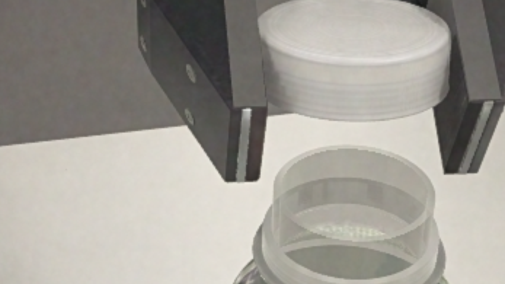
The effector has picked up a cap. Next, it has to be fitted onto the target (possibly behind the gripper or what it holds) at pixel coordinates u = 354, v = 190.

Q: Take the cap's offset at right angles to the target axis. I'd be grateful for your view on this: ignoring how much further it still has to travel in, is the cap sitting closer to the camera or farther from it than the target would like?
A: closer

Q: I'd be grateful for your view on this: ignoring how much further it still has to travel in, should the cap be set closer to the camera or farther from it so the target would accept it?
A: farther

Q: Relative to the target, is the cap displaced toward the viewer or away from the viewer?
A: Toward the viewer

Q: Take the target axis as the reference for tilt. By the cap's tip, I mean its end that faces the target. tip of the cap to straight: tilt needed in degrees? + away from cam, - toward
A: +9°

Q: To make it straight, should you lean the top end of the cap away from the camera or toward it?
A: toward

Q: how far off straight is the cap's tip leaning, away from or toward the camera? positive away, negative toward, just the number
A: -9°

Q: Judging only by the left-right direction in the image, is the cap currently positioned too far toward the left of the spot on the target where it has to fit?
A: Yes

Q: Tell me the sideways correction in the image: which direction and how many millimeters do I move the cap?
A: Right, 3 mm

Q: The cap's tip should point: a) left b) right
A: a
